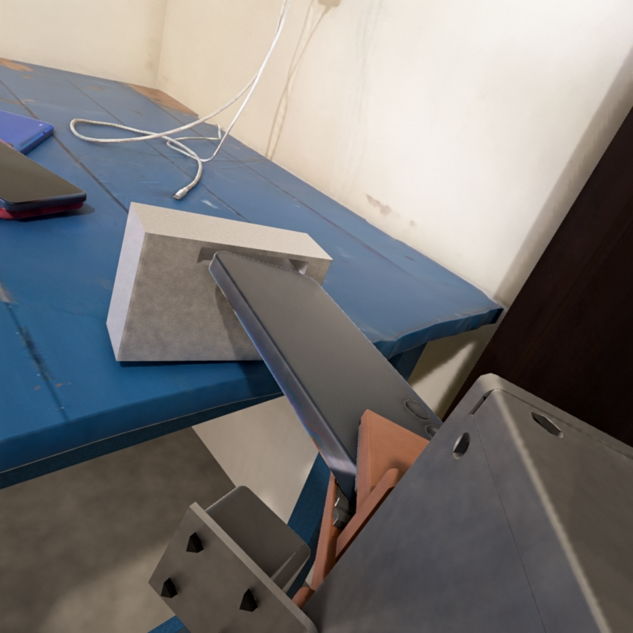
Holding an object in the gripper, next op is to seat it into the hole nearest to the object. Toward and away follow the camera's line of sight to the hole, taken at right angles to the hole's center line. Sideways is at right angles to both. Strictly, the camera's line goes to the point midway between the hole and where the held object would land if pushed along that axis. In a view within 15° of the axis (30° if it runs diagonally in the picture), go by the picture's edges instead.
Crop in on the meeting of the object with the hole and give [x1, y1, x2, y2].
[120, 190, 380, 450]
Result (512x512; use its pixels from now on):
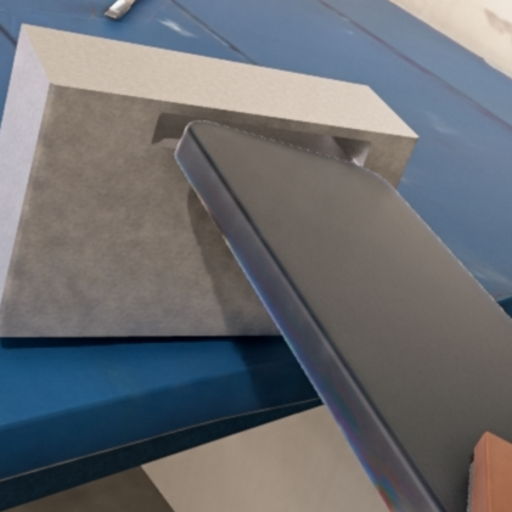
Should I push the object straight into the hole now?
Not yet. Turn the object 8 degrees anticlockwise, as seen from its back end. Then slide it straight in.
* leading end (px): [278, 156]
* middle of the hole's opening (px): [268, 143]
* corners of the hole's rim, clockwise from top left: [159, 111], [372, 141], [360, 170], [150, 145]
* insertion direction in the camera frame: [-0.46, -0.56, 0.69]
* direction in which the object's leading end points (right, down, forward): [-0.46, -0.56, 0.69]
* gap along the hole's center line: 9 mm
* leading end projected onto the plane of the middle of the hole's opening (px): [268, 142]
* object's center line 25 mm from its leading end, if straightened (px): [311, 199]
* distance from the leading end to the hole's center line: 0 mm
